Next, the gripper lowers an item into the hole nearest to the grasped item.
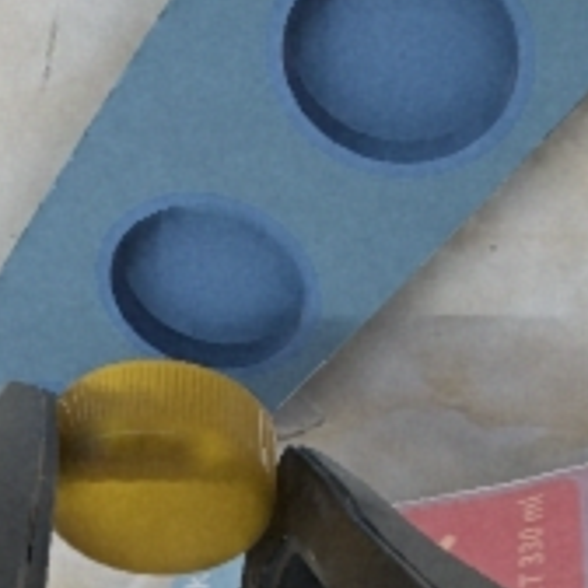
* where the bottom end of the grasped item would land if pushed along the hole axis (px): (218, 282)
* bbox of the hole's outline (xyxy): [110, 206, 305, 369]
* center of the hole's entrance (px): (206, 291)
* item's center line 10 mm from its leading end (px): (155, 504)
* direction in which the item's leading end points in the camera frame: [0.06, -0.64, 0.76]
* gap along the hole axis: 36.4 mm
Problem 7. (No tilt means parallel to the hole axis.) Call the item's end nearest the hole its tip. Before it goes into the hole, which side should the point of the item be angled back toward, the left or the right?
It should be angled back toward the right.
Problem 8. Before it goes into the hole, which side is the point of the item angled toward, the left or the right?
It's angled toward the left.
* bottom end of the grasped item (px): (160, 445)
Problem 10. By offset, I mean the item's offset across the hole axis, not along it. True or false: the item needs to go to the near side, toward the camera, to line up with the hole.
False
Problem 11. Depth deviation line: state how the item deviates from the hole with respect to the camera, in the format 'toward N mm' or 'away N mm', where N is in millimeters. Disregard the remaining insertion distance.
toward 2.5 mm
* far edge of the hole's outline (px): (181, 361)
